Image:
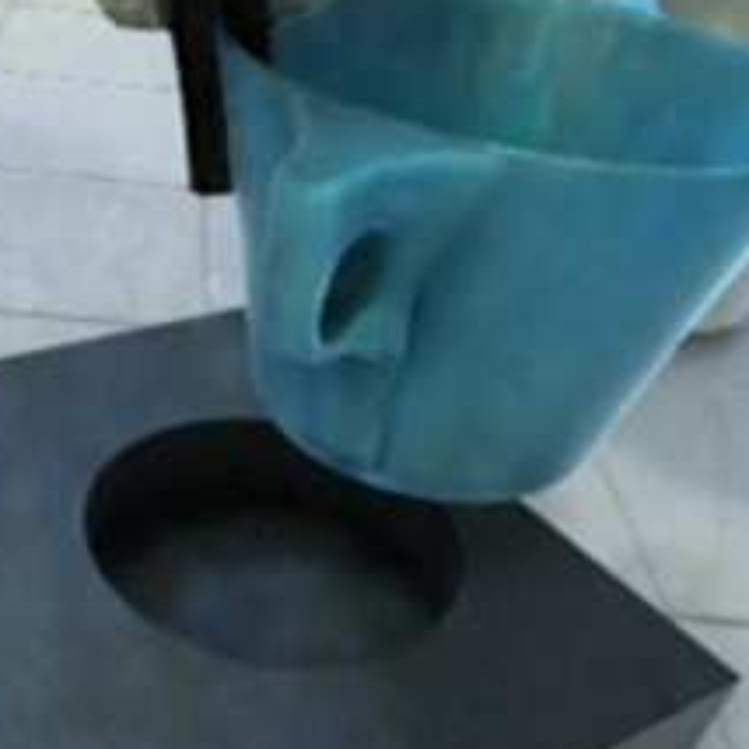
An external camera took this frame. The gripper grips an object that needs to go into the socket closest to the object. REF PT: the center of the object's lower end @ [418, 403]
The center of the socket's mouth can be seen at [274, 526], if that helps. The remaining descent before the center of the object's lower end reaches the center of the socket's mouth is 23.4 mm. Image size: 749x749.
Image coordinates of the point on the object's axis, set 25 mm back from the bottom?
[453, 288]
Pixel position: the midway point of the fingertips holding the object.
[243, 176]
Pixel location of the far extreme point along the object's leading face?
[432, 327]
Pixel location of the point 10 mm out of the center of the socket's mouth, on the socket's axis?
[282, 487]
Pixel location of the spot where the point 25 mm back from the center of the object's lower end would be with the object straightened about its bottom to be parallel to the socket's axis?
[453, 288]
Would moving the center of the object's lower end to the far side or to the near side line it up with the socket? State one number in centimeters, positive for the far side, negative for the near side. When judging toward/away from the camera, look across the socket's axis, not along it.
-2.03
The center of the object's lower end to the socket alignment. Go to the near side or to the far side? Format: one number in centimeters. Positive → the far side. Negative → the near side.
-2.03
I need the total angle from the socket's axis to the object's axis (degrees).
0.3
